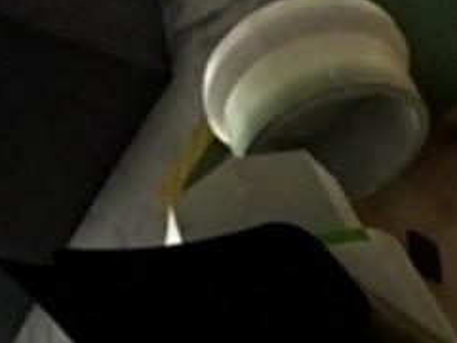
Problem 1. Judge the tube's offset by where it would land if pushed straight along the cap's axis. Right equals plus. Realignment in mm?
13.7 mm
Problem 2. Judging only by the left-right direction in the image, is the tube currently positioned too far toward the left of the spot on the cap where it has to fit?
Yes
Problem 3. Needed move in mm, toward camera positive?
-3.9 mm
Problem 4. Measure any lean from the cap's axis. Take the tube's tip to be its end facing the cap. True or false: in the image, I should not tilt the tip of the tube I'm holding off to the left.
True
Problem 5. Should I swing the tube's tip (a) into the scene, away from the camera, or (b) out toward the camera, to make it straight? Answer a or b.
b
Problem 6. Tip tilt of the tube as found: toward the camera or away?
As found, the tip is tilted 3° away from the camera.
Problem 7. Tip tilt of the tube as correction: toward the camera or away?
As correction, the tip should be tilted 3° toward the camera.
